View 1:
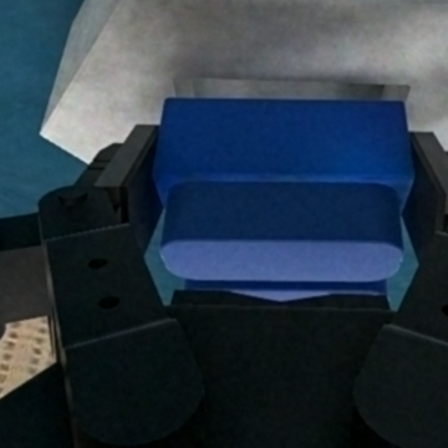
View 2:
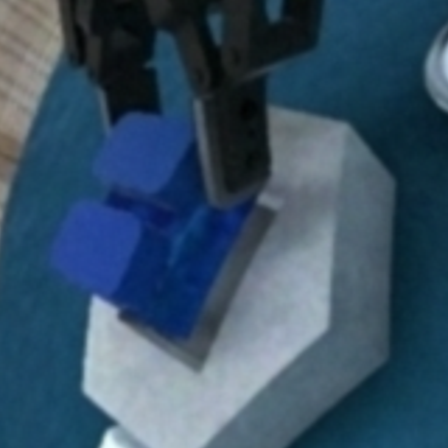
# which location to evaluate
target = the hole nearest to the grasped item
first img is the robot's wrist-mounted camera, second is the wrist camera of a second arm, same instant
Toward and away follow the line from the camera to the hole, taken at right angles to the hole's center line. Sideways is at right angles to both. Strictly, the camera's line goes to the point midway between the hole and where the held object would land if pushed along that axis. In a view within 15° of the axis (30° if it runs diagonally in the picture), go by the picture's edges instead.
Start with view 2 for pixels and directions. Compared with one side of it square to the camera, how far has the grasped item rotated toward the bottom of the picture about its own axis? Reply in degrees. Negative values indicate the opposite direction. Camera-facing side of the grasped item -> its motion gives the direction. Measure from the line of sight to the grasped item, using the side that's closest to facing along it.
-6
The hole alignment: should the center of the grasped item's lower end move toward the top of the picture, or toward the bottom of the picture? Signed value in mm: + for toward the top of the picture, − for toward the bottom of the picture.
-6.2
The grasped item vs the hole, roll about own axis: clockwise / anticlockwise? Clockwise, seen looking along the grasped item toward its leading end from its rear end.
anticlockwise
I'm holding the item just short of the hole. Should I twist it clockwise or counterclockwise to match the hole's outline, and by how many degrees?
Clockwise, 2 degrees.
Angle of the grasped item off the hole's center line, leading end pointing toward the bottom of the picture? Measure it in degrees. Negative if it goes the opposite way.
1
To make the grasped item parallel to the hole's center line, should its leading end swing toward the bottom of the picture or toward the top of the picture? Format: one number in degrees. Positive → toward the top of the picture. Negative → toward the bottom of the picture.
1
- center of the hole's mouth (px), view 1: (288, 142)
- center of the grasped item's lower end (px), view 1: (284, 157)
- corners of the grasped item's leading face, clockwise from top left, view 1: (163, 94), (405, 97), (376, 205), (193, 202)
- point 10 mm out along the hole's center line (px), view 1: (287, 172)
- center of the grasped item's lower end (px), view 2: (181, 236)
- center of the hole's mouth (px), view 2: (190, 261)
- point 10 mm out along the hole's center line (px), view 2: (172, 252)
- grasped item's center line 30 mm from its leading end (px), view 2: (126, 203)
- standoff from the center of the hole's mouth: 8.6 mm
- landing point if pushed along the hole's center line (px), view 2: (196, 244)
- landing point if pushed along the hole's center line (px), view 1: (285, 131)
